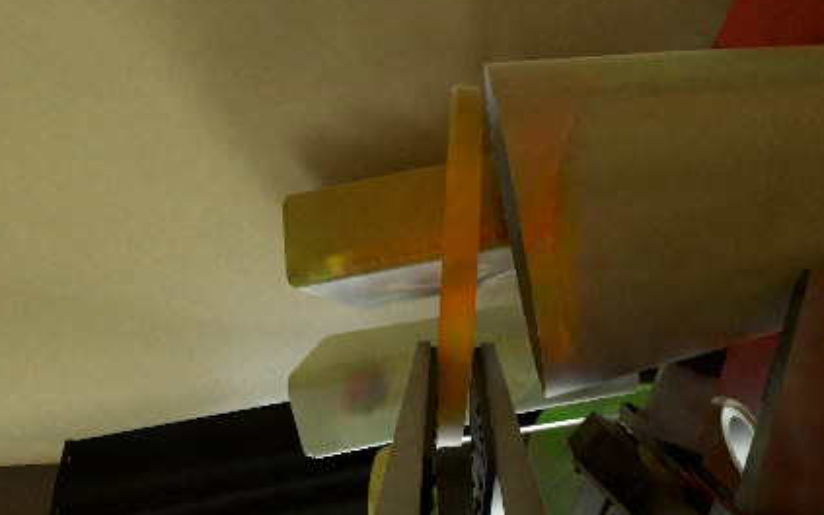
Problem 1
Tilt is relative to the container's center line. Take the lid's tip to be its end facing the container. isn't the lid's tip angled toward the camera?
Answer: no
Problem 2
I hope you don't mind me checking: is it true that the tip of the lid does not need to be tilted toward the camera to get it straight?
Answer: No
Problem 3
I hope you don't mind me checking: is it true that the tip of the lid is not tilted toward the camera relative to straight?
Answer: Yes
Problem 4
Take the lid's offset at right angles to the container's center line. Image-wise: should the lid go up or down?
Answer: Up
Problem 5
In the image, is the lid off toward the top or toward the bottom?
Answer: Bottom
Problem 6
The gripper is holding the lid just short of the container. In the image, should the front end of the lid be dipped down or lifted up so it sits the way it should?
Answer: up
